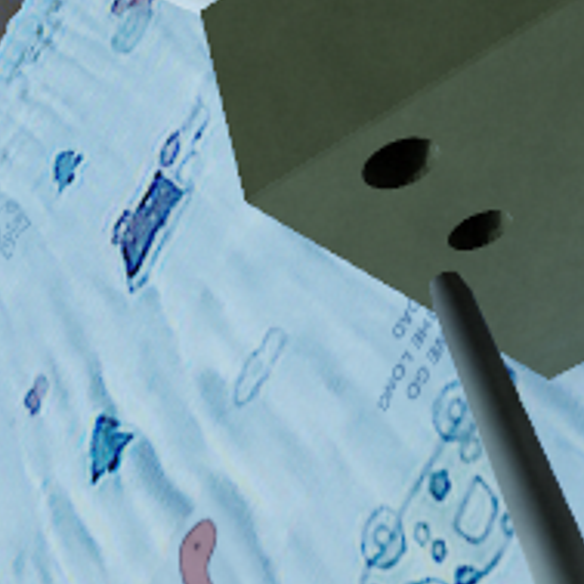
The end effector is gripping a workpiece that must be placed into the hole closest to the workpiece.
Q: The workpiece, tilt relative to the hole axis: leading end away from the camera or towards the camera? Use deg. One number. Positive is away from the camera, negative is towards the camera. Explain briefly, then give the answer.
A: If it were straight, the workpiece would be seen about 64° from end-on
It's seen about 61° from end-on
Its back end leans 64 - 61 = 3° towards the camera, so its leading end points away from the camera
So: 3
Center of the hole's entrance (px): (401, 164)
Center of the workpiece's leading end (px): (444, 280)
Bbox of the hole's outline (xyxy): [362, 137, 438, 189]
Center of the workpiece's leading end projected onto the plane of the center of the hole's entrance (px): (400, 169)
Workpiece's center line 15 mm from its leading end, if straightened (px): (512, 452)
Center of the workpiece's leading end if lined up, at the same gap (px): (445, 275)
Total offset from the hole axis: 0.8 mm
